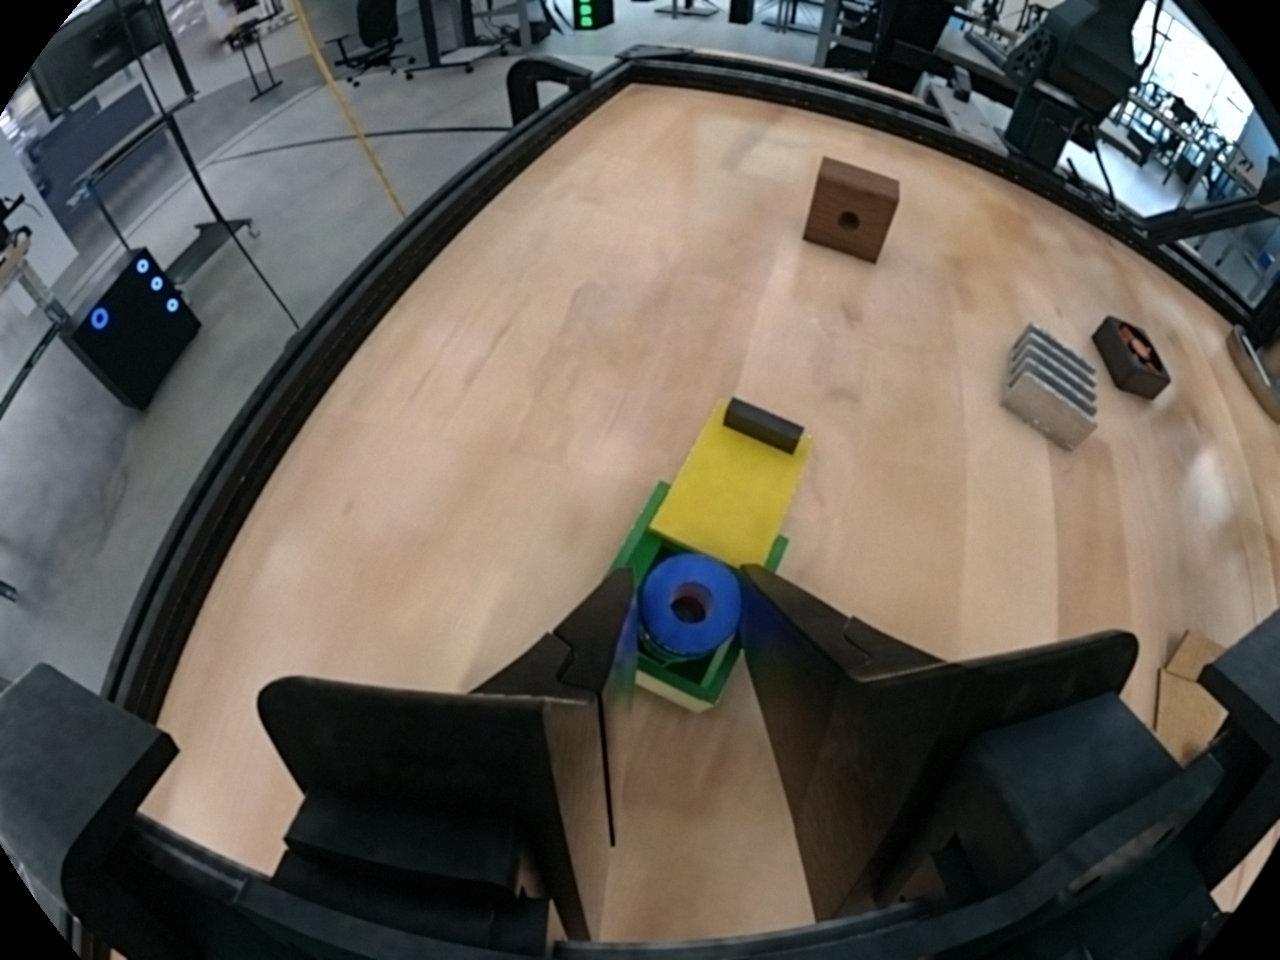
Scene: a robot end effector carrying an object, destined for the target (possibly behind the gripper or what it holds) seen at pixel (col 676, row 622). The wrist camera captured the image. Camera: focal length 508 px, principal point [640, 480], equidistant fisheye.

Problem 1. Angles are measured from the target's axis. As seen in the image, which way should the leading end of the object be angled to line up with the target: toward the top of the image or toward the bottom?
bottom
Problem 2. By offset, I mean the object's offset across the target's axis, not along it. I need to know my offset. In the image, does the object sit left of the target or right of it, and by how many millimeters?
Right of it, 1.2 mm
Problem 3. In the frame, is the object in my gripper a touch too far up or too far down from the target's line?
down
